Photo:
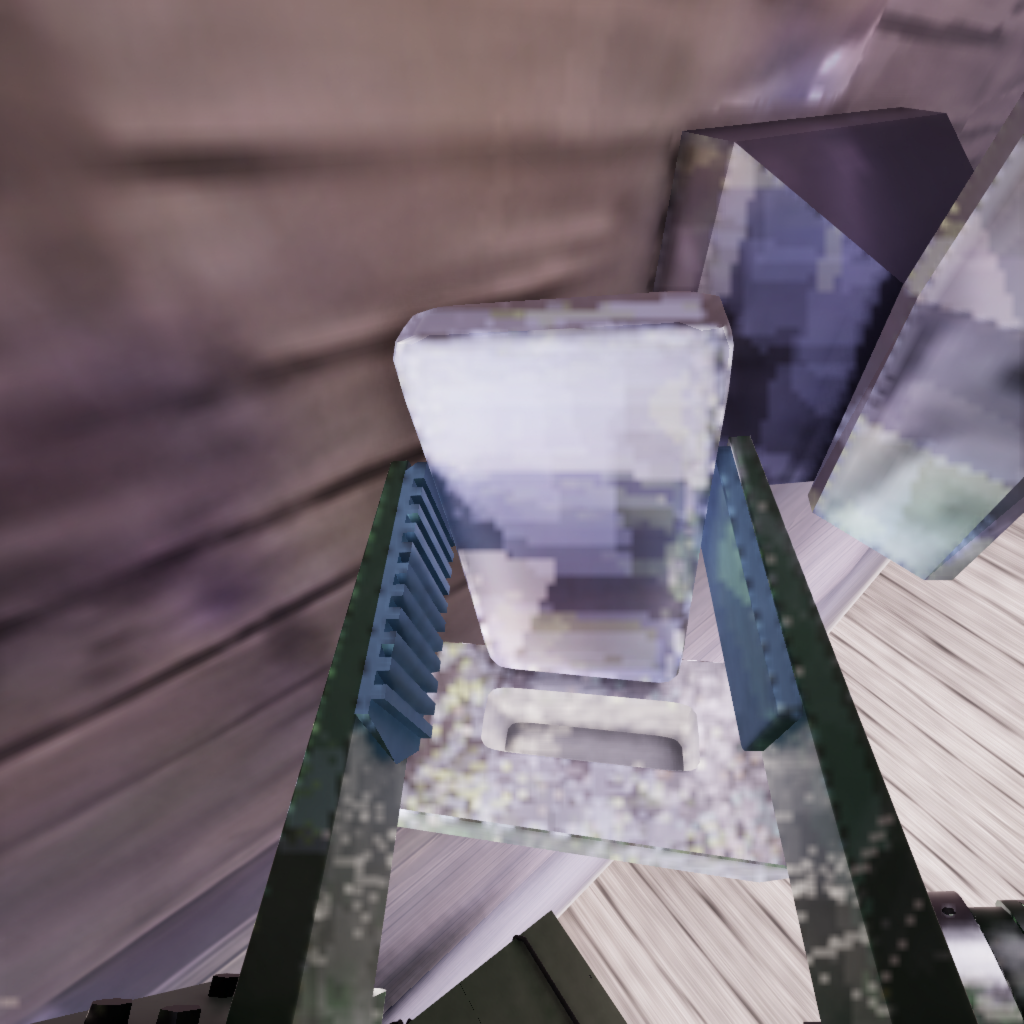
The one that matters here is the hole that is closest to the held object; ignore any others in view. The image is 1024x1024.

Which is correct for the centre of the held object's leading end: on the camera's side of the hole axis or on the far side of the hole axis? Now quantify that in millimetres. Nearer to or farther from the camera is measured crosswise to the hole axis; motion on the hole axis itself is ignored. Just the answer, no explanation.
far side, 17.4 mm
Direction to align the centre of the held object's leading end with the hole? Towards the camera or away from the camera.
towards
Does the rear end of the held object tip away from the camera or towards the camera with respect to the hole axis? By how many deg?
away, 8 deg
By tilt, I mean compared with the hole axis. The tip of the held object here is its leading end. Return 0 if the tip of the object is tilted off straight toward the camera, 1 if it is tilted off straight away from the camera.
0
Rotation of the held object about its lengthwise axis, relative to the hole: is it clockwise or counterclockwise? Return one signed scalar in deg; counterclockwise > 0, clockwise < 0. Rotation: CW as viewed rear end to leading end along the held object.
-1
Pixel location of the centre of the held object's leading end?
(582, 657)
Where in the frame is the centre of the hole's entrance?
(587, 726)
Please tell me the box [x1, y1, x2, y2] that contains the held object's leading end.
[494, 632, 673, 686]
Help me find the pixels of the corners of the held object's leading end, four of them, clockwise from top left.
(502, 632), (671, 646), (673, 686), (494, 668)
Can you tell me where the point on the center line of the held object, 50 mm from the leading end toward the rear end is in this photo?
(572, 538)
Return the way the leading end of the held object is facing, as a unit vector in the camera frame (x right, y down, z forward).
[0.14, 0.71, 0.69]
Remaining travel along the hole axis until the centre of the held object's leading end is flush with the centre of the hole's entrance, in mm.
Can't tell exactly when looking along the axis: about 0 to 7 mm. A look from the side would help.
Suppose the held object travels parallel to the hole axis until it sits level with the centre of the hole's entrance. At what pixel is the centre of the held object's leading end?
(583, 663)
